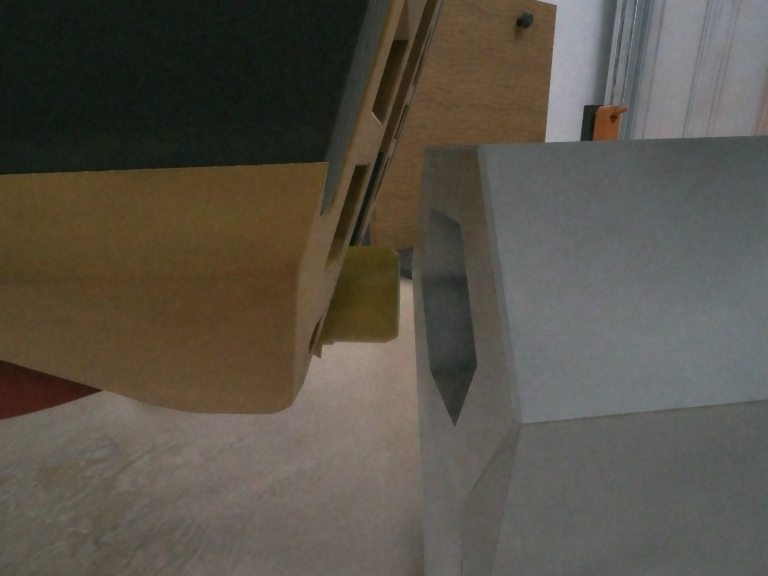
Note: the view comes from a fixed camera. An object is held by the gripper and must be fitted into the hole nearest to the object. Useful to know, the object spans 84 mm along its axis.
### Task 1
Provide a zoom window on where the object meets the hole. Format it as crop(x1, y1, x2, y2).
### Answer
crop(190, 120, 610, 540)
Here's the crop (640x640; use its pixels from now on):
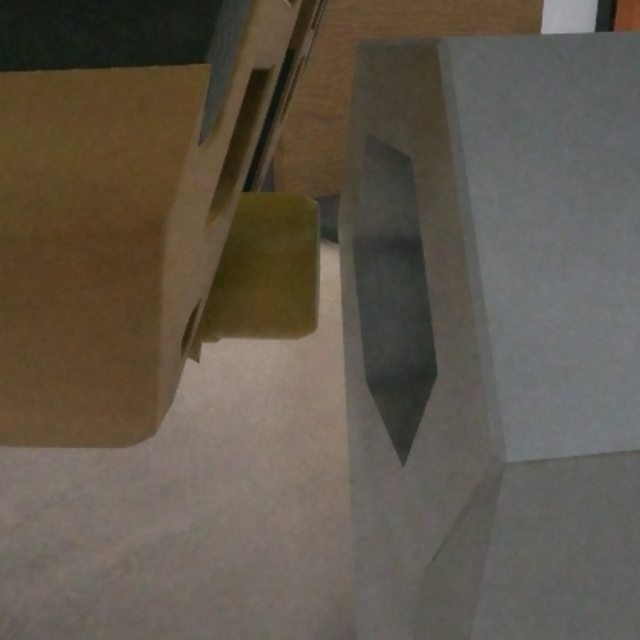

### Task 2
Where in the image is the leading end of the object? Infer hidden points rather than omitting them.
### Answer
[318, 266]

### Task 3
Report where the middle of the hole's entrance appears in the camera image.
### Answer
[384, 292]

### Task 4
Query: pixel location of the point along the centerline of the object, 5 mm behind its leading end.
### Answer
[269, 265]

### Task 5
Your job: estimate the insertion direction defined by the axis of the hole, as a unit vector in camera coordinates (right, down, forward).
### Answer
[0.99, -0.06, 0.09]

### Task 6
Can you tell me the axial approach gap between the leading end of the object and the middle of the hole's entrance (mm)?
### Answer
6 mm

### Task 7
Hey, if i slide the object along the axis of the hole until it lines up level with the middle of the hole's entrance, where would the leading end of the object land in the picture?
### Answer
[374, 263]

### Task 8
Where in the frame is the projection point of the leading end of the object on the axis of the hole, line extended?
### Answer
[325, 296]

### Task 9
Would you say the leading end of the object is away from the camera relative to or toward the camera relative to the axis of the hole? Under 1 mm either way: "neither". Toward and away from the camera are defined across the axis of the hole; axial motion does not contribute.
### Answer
Away

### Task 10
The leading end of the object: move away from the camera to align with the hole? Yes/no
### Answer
No

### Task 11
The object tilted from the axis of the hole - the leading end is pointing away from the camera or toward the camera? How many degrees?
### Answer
Toward, 9°

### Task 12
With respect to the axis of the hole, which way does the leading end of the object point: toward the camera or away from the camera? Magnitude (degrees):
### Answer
Toward, 9°

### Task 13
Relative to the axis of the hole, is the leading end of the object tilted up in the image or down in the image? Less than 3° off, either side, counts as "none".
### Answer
Down

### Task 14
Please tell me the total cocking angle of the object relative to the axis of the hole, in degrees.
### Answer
10°
